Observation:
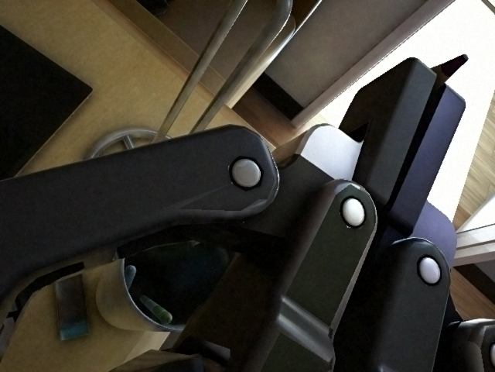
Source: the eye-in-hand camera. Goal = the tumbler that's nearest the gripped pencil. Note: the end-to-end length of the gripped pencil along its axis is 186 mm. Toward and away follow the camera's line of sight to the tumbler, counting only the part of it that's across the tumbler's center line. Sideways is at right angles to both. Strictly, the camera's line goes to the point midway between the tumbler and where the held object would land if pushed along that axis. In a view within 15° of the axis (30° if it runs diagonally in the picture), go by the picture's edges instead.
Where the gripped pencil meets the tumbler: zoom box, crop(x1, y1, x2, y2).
crop(40, 82, 330, 372)
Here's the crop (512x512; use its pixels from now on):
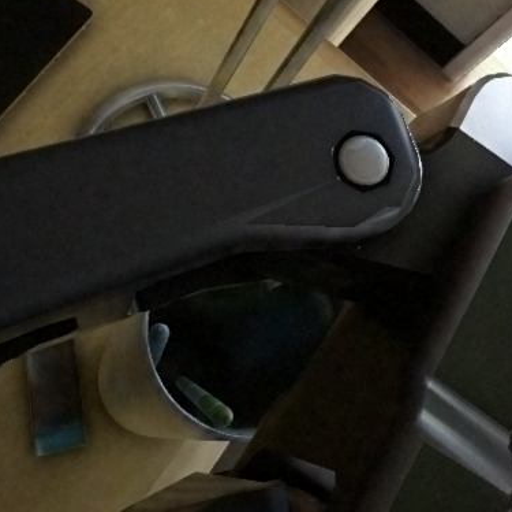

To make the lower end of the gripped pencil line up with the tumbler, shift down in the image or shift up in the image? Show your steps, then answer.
Leading end at (266, 281), tumbler at (255, 325)
Gap along the axis ≈ 23.6 mm
Pushed straight in, it lands at (246, 294)
Its miss has a component of 30.5 px up in the image
Scale that way ≈ 2.75 px/mm
Offset = 30.5 / 2.75 = 11.1 mm
So: down

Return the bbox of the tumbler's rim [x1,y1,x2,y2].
[148, 224, 349, 434]

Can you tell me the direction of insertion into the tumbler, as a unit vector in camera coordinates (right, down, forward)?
[-0.42, 0.32, 0.85]

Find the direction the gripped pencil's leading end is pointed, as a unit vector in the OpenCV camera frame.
[-0.42, 0.32, 0.85]
